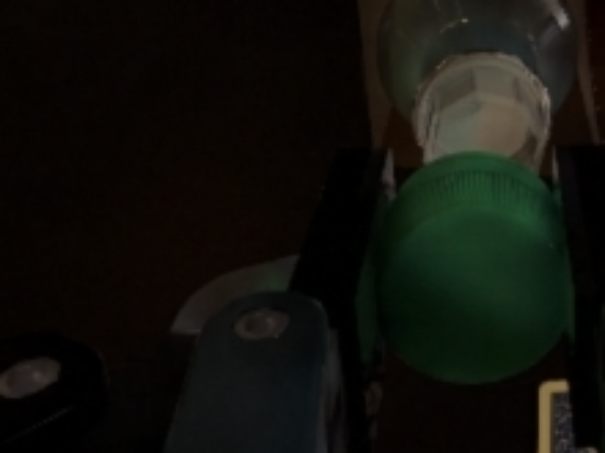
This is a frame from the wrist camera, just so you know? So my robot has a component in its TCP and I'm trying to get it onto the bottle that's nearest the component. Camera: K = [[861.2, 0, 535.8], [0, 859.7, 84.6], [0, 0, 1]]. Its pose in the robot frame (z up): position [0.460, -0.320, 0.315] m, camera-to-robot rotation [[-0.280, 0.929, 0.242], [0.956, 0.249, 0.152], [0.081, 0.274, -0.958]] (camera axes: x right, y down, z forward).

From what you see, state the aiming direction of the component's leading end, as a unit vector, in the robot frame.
[-0.01, 0.02, -1.00]
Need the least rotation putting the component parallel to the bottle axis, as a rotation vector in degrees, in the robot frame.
[-1, 0, 0]
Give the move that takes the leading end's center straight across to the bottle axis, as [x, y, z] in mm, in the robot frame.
[-4.4, 0.9, 0.0]
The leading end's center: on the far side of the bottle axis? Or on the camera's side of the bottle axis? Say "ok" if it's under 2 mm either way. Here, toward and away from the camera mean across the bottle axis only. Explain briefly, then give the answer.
Leading end at (474, 231), bottle at (485, 150)
Gap along the axis ≈ 22.5 mm
Pushed straight on, it lands at (472, 173)
Its miss has a component of 22.1 px away from the camera
Scale that way ≈ 5.6 px/mm
Offset = 22.1 / 5.6 = 3.9 mm
=> Far side
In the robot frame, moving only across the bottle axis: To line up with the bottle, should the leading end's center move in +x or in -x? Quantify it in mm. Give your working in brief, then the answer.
Move right ≈ 2.3 mm, along [-0.31, 0.95, 0.00]
Move away from the camera ≈ -3.9 mm, along [0.95, 0.31, 0.00]
x: 2.3 × -0.31 + -3.9 × 0.95 = -4.4 mm
=> 4.4 mm -x
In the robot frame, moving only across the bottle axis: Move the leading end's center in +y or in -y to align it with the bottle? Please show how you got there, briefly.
Move right ≈ 2.3 mm, along [-0.31, 0.95, 0.00]
Move away from the camera ≈ -3.9 mm, along [0.95, 0.31, 0.00]
y: 2.3 × 0.95 + -3.9 × 0.31 = 1.0 mm
=> +y
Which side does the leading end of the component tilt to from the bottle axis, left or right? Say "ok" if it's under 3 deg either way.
ok
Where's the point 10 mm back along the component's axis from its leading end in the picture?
(473, 265)
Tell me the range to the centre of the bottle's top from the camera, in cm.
14.4 cm
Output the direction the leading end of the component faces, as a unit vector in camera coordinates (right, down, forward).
[-0.06, -0.28, 0.96]
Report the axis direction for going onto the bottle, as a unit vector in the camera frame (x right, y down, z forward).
[-0.08, -0.27, 0.96]
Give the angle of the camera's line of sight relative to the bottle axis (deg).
20
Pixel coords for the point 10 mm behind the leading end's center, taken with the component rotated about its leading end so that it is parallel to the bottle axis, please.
(475, 264)
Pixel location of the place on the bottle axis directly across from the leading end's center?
(489, 205)
